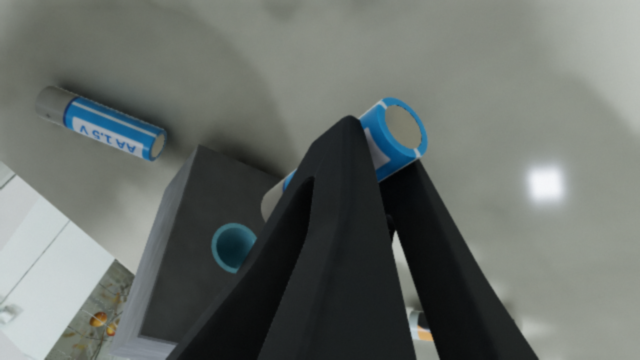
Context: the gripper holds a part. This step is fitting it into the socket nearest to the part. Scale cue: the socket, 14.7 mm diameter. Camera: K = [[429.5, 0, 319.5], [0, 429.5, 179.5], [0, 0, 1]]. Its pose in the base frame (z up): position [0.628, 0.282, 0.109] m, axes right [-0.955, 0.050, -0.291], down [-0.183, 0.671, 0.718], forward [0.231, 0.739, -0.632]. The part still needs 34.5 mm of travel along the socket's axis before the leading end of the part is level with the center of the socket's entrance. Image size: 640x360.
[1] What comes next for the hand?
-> Shift the part 2.0 mm right and 1.0 mm up in the image. Then slide it straight in.
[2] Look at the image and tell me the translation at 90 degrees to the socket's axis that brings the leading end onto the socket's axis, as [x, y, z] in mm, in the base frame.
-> [-1.2, 0.9, -1.6]
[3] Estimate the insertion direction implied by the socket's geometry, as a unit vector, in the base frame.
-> [0.62, 0.78, 0.00]
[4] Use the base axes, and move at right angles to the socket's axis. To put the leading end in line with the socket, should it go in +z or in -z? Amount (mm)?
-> -z, 1.6 mm
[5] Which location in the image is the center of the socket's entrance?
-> (236, 247)
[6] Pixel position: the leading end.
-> (280, 213)
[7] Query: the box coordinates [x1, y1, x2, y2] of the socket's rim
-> [216, 227, 255, 268]
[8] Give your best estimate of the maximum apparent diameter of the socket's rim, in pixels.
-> 42 px
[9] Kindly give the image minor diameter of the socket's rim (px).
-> 38 px
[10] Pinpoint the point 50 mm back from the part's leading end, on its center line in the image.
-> (403, 126)
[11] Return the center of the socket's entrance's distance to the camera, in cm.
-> 15.3 cm
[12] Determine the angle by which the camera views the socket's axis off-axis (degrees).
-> 29.7°
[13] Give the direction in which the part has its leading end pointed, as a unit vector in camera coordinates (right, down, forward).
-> [-0.56, 0.41, 0.72]
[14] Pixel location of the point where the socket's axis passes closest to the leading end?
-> (286, 212)
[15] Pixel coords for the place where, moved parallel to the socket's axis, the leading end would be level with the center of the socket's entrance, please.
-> (231, 249)
